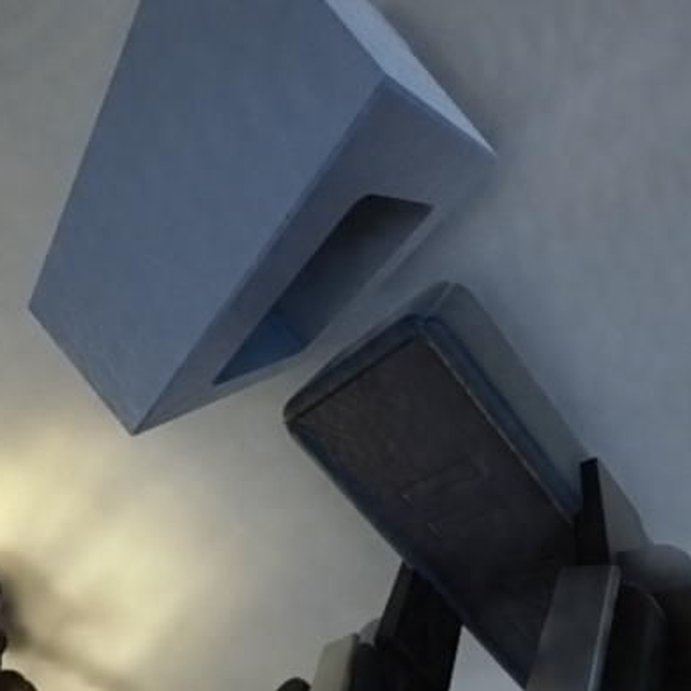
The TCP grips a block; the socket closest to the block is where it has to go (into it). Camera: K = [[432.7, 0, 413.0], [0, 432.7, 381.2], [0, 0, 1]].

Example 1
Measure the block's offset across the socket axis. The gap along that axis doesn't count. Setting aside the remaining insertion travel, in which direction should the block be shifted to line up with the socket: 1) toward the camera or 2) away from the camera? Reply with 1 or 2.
1
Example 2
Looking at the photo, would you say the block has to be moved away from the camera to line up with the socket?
No
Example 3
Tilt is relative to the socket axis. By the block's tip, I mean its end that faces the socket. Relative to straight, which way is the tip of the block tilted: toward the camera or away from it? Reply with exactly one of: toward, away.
toward
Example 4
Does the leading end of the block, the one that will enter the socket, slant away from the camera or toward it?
toward
